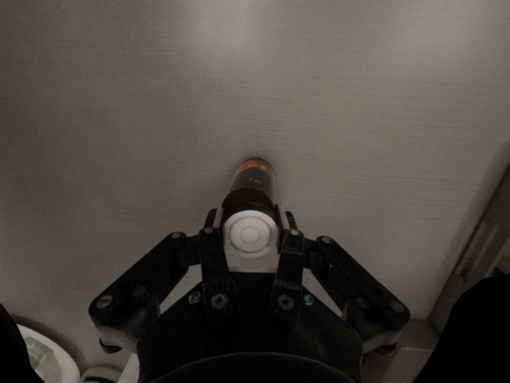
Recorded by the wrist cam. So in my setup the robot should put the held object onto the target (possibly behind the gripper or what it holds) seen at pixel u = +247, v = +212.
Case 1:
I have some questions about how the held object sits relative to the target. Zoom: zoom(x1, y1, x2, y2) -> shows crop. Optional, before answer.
zoom(180, 160, 300, 280)
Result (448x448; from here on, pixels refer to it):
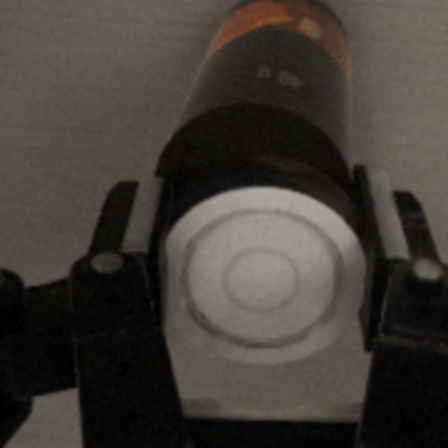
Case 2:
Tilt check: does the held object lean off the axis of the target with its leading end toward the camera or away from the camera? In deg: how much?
1° toward
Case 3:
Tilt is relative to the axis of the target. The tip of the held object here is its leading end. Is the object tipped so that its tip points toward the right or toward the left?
Its tip points toward the left.
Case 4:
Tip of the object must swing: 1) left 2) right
2
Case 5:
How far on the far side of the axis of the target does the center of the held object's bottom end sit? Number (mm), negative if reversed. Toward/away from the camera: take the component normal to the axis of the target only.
9.4
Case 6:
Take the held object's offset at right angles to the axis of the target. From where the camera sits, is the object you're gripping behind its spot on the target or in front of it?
Behind
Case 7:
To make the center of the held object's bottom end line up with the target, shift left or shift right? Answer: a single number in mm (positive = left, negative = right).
3.8
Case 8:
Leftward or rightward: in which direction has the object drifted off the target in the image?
Rightward
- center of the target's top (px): (252, 196)
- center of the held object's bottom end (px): (262, 243)
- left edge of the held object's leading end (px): (164, 229)
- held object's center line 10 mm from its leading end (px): (262, 272)
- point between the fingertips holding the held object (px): (262, 193)
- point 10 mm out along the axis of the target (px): (247, 221)
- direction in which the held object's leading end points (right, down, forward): [0.00, -0.43, 0.90]
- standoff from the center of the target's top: 1.9 mm
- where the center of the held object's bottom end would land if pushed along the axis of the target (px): (263, 238)
